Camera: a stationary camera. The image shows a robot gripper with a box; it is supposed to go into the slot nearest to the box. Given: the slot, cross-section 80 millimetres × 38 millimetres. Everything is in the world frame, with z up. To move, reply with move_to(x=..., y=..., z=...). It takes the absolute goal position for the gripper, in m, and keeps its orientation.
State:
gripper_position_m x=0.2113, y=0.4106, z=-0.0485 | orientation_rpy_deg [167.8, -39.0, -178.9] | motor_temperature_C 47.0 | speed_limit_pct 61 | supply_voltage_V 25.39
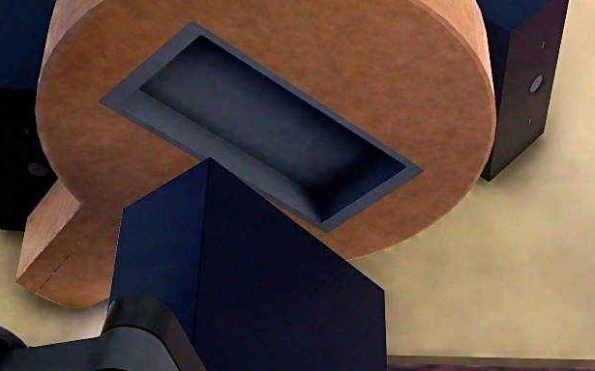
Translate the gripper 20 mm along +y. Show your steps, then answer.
Now at x=0.2113, y=0.4106, z=-0.0485
Move by x=0.0000, y=0.0200, z=0.0000
x: 0.2113 + 0.0000 = 0.2113
y: 0.4106 + 0.0200 = 0.4306
z: -0.0485 + 0.0000 = -0.0485
Answer: move_to(x=0.2113, y=0.4306, z=-0.0485)
